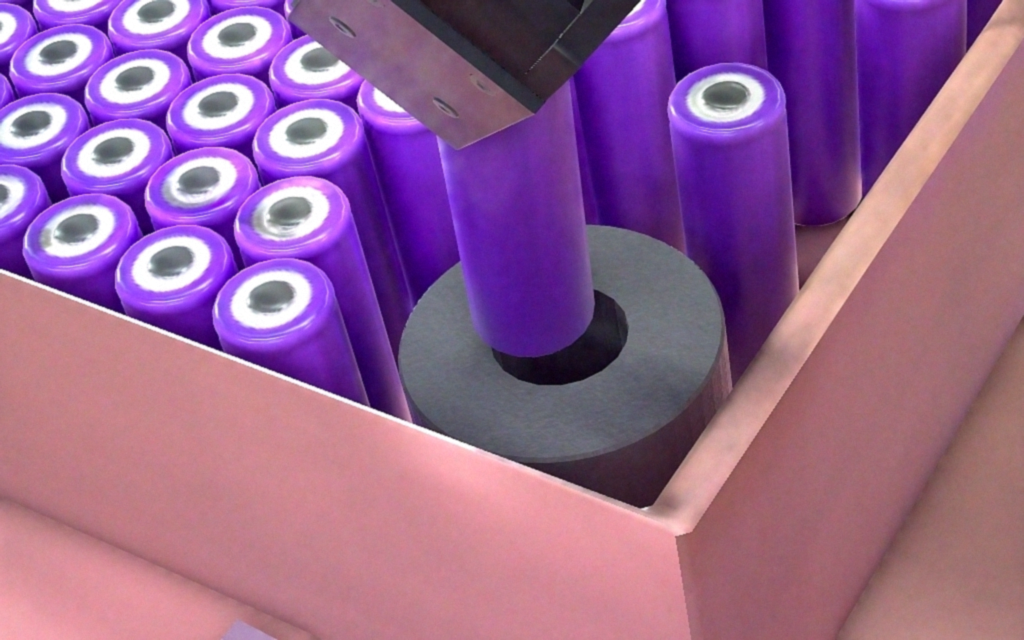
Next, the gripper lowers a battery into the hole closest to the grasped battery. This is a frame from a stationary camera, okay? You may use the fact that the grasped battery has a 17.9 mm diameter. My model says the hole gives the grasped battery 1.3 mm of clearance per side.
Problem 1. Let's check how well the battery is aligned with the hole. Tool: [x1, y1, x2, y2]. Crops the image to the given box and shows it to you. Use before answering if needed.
[370, 0, 850, 480]
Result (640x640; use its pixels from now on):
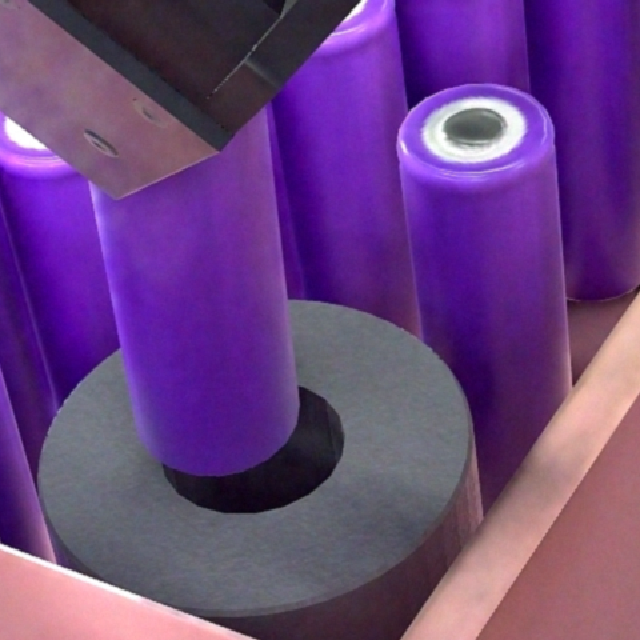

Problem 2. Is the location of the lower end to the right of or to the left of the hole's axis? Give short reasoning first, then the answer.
Lower end at (217, 416), hole at (252, 445)
Gap along the axis ≈ 6.3 mm
Pushed straight in, it lands at (226, 456)
Its miss has a component of 28.0 px left
Scale that way ≈ 9.0 px/mm
Offset = 28.0 / 9.0 = 3.1 mm
=> left

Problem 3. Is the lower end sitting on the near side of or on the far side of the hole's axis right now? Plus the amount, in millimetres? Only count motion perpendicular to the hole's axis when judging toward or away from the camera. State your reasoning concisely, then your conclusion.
Lower end at (217, 416), hole at (252, 445)
Gap along the axis ≈ 6.3 mm
Pushed straight in, it lands at (226, 456)
Its miss has a component of 5.7 px to the near side
Scale that way ≈ 6.35 px/mm
Offset = 5.7 / 6.35 = 0.9 mm
=> 0.9 mm to the near side

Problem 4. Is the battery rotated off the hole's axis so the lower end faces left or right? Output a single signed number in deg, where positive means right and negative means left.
-2

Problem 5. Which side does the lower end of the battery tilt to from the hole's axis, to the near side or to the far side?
far side
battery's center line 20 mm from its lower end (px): (198, 293)
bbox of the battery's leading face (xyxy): [136, 355, 299, 481]
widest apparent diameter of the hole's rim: 186 px
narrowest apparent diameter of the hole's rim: 130 px
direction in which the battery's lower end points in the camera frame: [0.11, 0.63, 0.77]
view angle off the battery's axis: 40°
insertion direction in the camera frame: [0.16, 0.70, 0.70]
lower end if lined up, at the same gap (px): (244, 405)
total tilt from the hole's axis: 6°
